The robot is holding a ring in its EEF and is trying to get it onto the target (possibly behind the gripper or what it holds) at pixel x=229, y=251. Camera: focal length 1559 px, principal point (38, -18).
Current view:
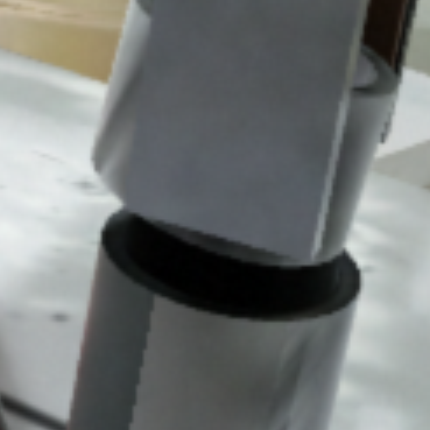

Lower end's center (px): (219, 199)
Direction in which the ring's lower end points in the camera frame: [-0.26, 0.93, 0.27]
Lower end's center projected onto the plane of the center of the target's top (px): (212, 243)
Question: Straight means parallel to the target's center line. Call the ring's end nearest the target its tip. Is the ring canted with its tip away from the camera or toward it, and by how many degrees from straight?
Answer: Tip toward the camera, 2°
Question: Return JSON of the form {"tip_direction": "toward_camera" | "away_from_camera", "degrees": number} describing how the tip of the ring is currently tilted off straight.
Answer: {"tip_direction": "toward_camera", "degrees": 2}
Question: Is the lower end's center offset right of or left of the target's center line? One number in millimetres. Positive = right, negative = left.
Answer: -1.8
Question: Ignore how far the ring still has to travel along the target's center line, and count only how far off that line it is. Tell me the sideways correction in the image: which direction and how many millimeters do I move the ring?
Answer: Right, 1.8 mm
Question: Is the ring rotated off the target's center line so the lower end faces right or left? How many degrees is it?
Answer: Left, 8°
